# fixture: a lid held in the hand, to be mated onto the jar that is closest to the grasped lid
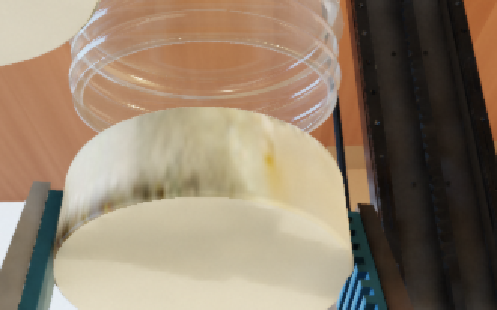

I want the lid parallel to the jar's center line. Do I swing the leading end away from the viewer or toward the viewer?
Toward

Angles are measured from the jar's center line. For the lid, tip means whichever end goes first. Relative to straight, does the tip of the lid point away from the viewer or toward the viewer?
away

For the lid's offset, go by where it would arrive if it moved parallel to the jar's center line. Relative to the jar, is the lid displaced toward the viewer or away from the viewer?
Away from the viewer

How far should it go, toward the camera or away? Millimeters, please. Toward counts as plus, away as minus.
+17.0 mm
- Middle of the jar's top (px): [206, 106]
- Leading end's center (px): [206, 196]
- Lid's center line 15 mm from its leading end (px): [204, 256]
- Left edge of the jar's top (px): [72, 107]
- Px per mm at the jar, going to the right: 4.7
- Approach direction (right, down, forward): [-0.04, -0.88, 0.48]
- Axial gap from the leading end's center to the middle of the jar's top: 13.8 mm
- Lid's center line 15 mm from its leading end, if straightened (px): [206, 263]
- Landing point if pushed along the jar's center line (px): [205, 139]
